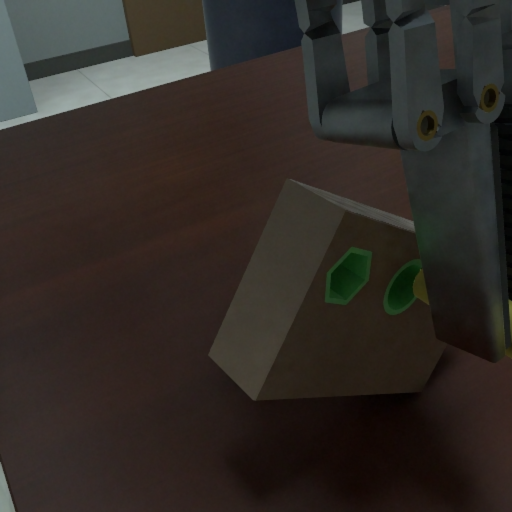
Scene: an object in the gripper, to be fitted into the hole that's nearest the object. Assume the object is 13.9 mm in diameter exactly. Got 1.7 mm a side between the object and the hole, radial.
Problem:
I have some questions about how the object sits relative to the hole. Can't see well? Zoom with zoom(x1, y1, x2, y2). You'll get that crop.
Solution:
zoom(330, 140, 510, 320)
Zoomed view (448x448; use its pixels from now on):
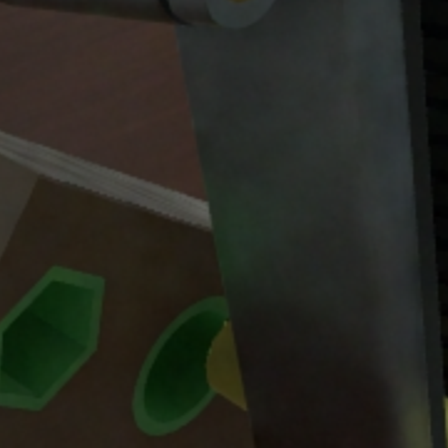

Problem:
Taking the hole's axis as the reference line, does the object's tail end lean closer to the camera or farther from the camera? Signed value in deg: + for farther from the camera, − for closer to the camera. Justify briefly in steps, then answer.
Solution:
Leading end at [232, 337]
10 mm back along its center line: [294, 375]
If it were straight, that would be at [295, 373]
The difference has a component of 0.3 px closer to the camera
At about 3.62 px/mm, that's 0.3 / 3.62 = 0.1 mm
Its tail end leans asin(0.1 / 10) = 1° that way, so its leading end points farther from the camera
Final answer: -1

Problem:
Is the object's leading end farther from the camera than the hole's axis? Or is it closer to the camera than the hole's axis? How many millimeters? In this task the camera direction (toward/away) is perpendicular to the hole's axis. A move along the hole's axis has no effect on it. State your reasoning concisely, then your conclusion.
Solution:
Leading end at [232, 337], hole at [188, 367]
Gap along the axis ≈ 6.9 mm
Pushed straight in, it lands at [191, 313]
Its miss has a component of 25.7 px closer to the camera
Scale that way ≈ 3.75 px/mm
Offset = 25.7 / 3.75 = 6.9 mm
Final answer: 6.9 mm closer
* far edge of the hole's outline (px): [215, 382]
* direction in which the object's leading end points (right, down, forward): [-0.58, -0.45, 0.68]
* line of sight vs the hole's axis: 61 deg
